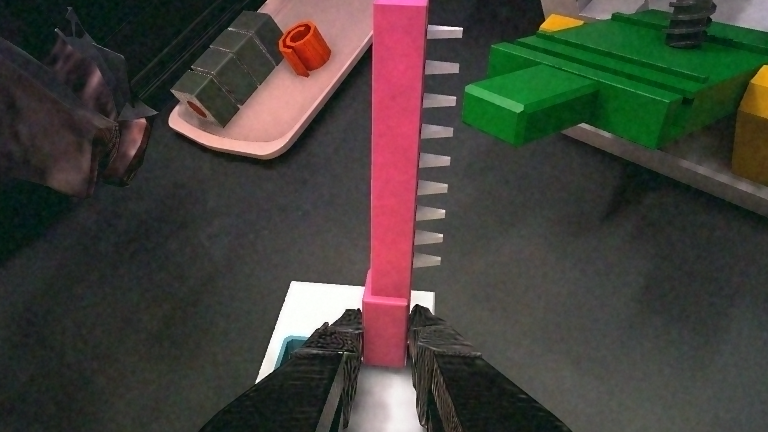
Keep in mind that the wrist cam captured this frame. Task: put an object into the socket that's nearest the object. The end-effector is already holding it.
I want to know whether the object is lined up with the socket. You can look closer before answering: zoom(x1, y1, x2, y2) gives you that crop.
zoom(160, 42, 550, 432)
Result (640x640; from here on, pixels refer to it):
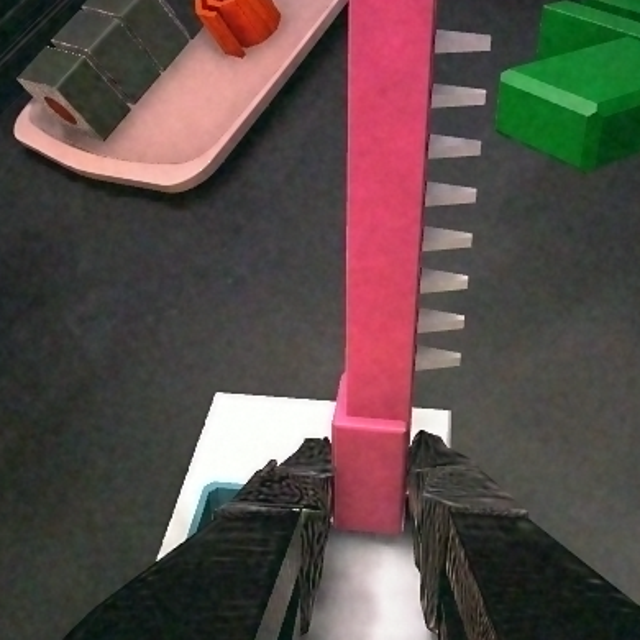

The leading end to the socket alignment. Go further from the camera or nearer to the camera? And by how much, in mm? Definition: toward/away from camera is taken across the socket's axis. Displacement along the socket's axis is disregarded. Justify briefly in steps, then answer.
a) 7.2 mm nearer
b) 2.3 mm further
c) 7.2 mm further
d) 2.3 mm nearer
Leading end at [370, 504], socket at [243, 529]
Gap along the axis ≈ 2.2 mm
Pushed straight in, it lands at [370, 513]
Its miss has a component of 10.5 px further from the camera
Scale that way ≈ 4.48 px/mm
Offset = 10.5 / 4.48 = 2.3 mm
=> d

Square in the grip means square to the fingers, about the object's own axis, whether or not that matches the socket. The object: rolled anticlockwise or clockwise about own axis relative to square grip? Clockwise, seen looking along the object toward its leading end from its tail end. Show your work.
Across its leading end, its midline runs from [336, 501] to [405, 507]
Square in the fingers, that would run from [336, 503] to [405, 505]
So it's rolled about 5° clockwise
=> Clockwise

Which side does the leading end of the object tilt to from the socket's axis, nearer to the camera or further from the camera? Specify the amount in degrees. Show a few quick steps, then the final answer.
If it were straight, the object would be seen about 42° from end-on
It's seen about 44° from end-on
Its tail end leans 44 - 42 = 2° further from the camera, so its leading end points nearer to the camera
=> Nearer, 2°

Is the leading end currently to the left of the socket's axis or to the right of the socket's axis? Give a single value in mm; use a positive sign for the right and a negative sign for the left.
21.9

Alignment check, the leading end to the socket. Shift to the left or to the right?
Left

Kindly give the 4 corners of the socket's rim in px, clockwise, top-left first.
[210, 486], [297, 494], [280, 575], [184, 567]
